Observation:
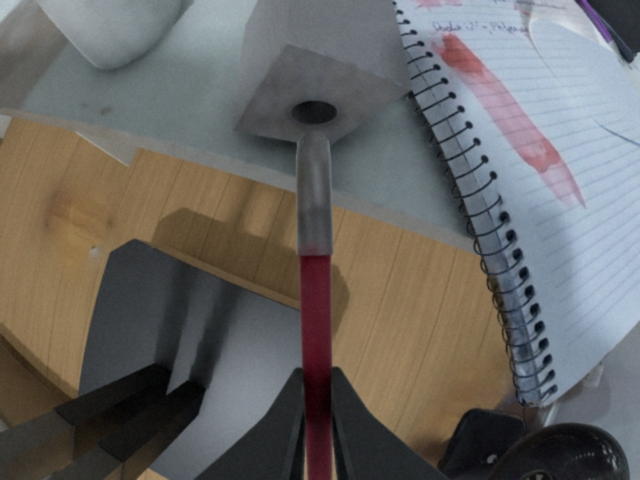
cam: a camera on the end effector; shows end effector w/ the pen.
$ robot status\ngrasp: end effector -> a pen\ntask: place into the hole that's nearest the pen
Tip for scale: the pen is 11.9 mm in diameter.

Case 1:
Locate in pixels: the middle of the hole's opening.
(314, 113)
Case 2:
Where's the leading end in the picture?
(313, 132)
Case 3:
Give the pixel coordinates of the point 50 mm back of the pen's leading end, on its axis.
(315, 283)
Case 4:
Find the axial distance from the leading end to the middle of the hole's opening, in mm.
7.2 mm
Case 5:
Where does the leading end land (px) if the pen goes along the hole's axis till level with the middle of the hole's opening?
(312, 113)
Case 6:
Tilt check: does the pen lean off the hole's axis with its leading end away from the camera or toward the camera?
Toward
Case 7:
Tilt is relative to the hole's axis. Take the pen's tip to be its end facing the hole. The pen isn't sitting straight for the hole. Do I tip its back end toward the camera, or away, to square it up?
Toward
